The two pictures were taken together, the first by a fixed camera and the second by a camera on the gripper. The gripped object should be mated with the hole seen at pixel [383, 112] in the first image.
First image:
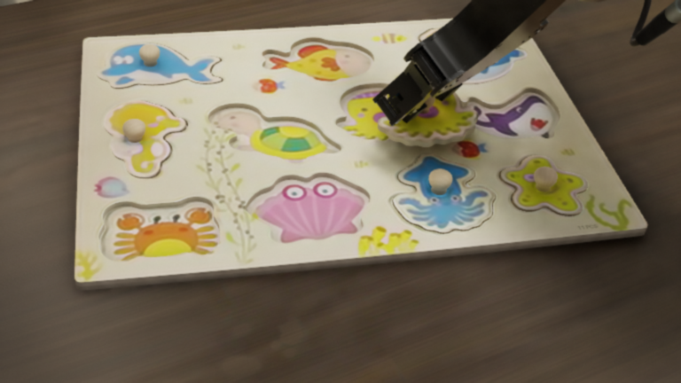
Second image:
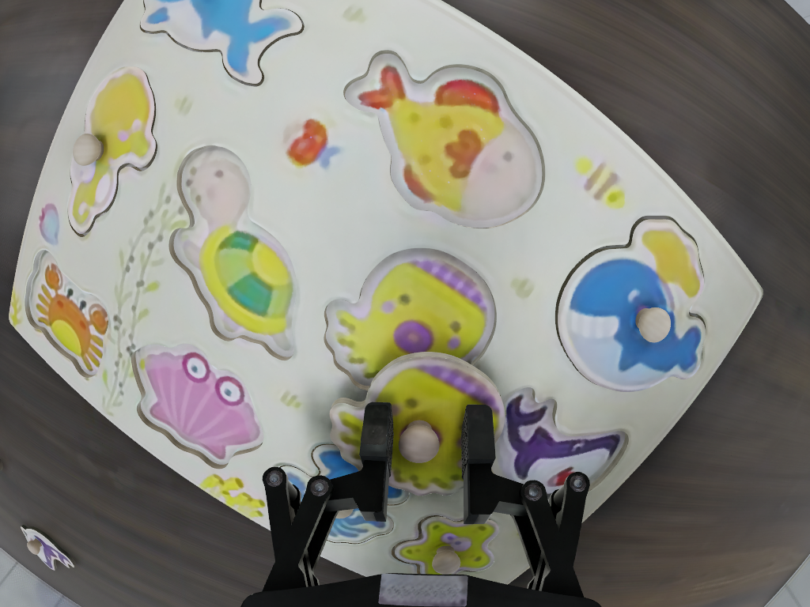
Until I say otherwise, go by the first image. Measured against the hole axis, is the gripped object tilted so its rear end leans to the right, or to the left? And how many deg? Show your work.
Leading end at [424, 116]
10 mm back along its center line: [427, 103]
If it were straight, that would be at [426, 102]
The difference has a component of 0.5 px to the right
At about 1.75 px/mm, that's 0.5 / 1.75 = 0.3 mm
Its rear end leans asin(0.3 / 10) = 2° that way, so its leading end points to the left
Answer: Right, 2 degrees

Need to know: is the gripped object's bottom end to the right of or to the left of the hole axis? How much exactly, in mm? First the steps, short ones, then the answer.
Leading end at [424, 116], hole at [383, 112]
Gap along the axis ≈ 12.6 mm
Pushed straight in, it lands at [422, 133]
Its miss has a component of 41.6 px to the right
Scale that way ≈ 1.68 px/mm
Offset = 41.6 / 1.68 = 24.8 mm
Answer: Right, 24.8 mm

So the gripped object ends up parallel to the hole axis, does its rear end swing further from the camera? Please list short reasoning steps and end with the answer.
Leading end at [424, 116]
10 mm back along its center line: [427, 103]
If it were straight, that would be at [426, 102]
The difference has a component of 0.6 px nearer to the camera
At about 1.0 px/mm, that's 0.6 / 1.0 = 0.6 mm
Its rear end leans asin(0.6 / 10) = 3° that way, so its leading end points further from the camera
Answer: Yes

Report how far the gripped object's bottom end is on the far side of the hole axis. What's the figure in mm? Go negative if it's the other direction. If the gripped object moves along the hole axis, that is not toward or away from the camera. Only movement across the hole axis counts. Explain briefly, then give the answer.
The first image: leading end at [424, 116], hole at [383, 112]
The second image: leading end at [418, 431], hole at [412, 338]
Let g be the gap along the axis, d the offset away from the first image's camera, and s the offset to the right in the first image
s ≈ 24.8 mm
In the first image it looks 0.1 mm out along the axis: 0.81 g + 0.58 d - 0.02 s = 0.1
In the second image it looks 32.3 mm out along the axis: 0.33 g - 0.58 d + 0.74 s = 32.3
Solving: g = 12.8 mm, d = -16.8 mm
Answer: -16.8
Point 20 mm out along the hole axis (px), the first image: [386, 85]
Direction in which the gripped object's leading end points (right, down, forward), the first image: [-0.07, 0.71, 0.70]
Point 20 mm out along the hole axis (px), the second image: [412, 360]
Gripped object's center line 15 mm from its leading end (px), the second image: [417, 459]
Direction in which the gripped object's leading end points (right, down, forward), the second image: [0.05, -0.30, 0.95]
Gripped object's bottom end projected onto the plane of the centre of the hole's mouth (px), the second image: [418, 413]
